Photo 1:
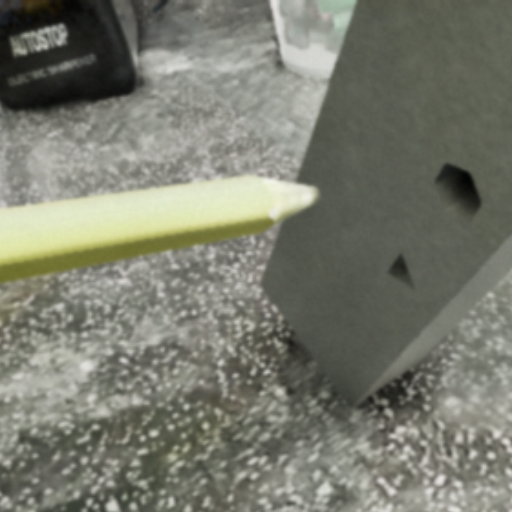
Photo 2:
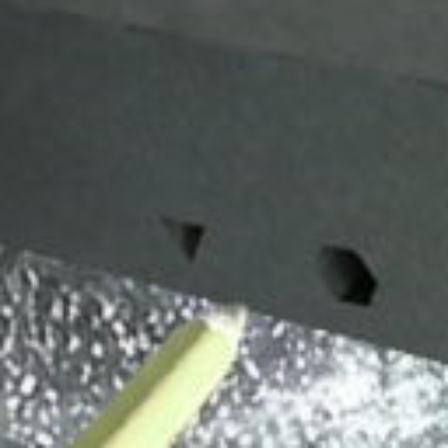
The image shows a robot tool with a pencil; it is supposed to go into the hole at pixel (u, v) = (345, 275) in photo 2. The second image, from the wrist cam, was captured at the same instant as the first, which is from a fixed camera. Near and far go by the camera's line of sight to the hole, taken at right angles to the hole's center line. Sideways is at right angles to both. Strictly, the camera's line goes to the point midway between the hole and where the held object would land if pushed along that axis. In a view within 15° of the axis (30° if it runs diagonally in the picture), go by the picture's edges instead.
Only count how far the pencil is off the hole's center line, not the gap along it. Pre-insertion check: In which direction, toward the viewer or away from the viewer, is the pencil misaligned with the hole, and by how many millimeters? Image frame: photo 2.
Toward the viewer, 8.1 mm

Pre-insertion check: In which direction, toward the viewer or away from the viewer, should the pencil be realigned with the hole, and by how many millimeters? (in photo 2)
Away from the viewer, 8.1 mm

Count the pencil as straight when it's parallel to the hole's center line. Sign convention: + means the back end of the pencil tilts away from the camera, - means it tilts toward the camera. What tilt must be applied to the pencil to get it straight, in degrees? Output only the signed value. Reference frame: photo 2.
+15

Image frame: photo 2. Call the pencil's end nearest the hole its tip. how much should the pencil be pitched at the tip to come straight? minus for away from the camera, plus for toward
+15°

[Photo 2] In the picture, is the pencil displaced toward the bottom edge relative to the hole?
No
